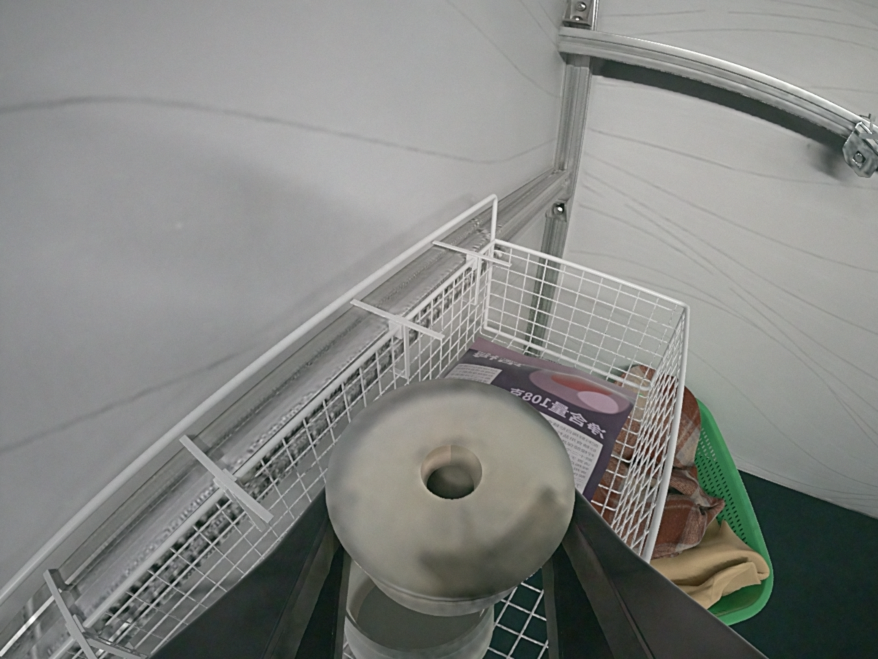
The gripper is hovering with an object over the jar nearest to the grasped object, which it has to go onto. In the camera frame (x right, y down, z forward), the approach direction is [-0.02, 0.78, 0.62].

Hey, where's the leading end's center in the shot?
(447, 527)
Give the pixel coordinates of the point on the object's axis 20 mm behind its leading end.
(449, 501)
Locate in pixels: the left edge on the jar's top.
(333, 571)
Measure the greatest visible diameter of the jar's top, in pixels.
161
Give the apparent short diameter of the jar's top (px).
145
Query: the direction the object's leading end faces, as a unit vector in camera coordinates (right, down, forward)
[0.00, 0.71, 0.70]
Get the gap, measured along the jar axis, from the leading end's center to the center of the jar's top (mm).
12.7
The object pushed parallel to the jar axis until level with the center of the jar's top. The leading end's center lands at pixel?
(446, 543)
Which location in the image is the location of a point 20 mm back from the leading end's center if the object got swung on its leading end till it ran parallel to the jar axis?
(450, 492)
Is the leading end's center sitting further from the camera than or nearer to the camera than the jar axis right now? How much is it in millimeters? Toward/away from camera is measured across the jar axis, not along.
10.4 mm further
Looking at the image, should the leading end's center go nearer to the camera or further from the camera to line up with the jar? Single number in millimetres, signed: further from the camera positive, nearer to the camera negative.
-10.4
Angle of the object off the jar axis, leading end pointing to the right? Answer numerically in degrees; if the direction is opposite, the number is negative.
1
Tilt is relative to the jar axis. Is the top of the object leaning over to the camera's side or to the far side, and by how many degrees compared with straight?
To the camera's side, 6 degrees.
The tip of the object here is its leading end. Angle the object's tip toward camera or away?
toward
